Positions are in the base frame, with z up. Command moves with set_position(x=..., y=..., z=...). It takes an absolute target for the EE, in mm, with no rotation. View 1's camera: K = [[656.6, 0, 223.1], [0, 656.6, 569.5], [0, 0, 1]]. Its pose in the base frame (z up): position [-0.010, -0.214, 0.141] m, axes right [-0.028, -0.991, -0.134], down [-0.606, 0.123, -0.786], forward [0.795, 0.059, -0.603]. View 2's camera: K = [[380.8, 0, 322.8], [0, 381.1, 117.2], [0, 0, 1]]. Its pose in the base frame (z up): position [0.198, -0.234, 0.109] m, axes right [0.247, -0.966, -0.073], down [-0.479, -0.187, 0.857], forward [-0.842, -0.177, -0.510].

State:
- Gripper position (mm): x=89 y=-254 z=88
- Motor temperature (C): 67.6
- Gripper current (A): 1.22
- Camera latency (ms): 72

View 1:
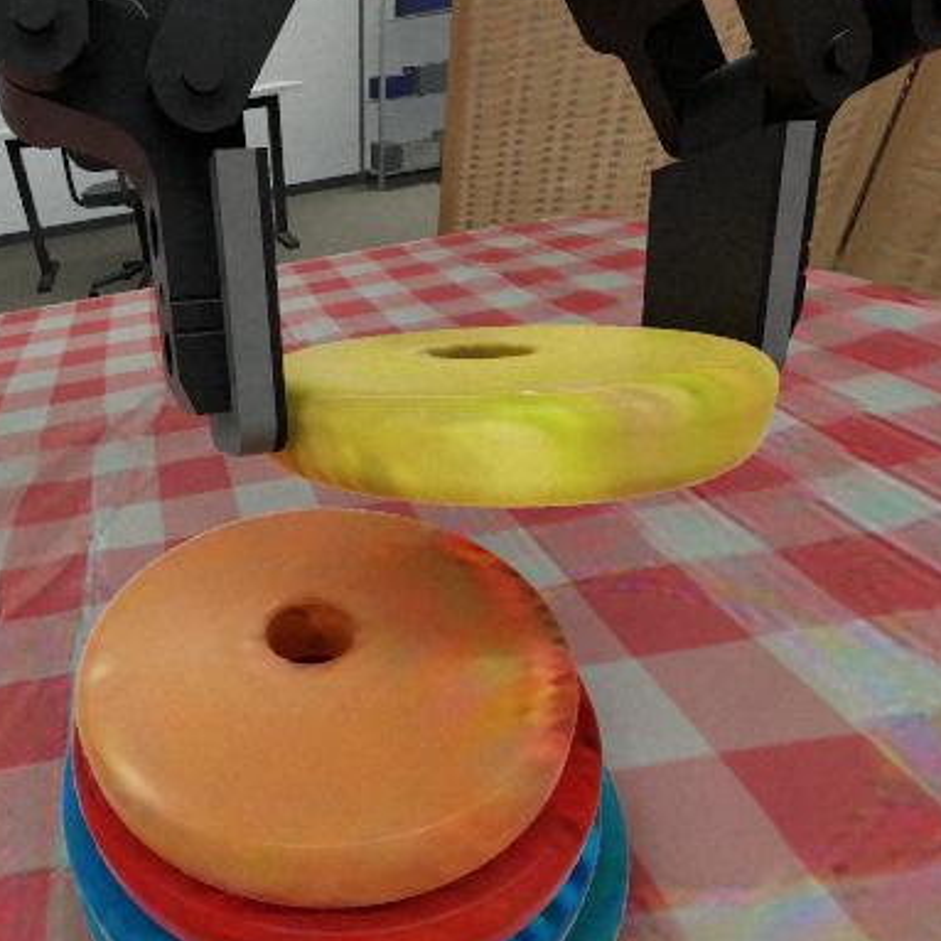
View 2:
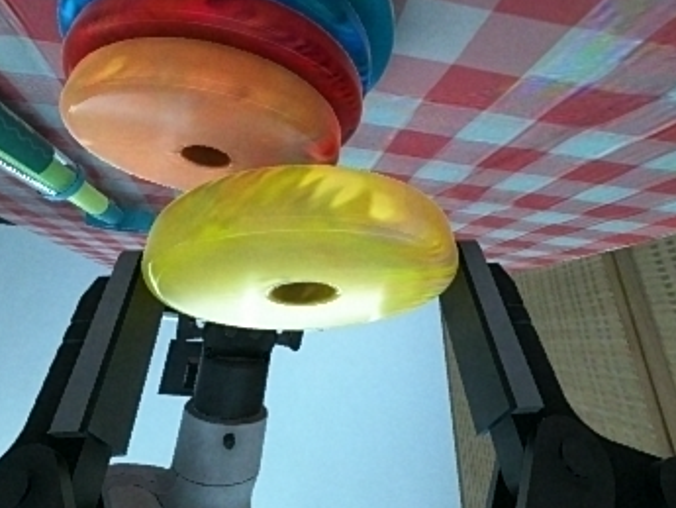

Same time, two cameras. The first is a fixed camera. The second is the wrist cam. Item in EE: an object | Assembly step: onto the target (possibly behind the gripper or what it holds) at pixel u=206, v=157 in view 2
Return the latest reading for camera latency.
72 ms
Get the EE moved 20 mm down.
set_position(x=89, y=-254, z=68)
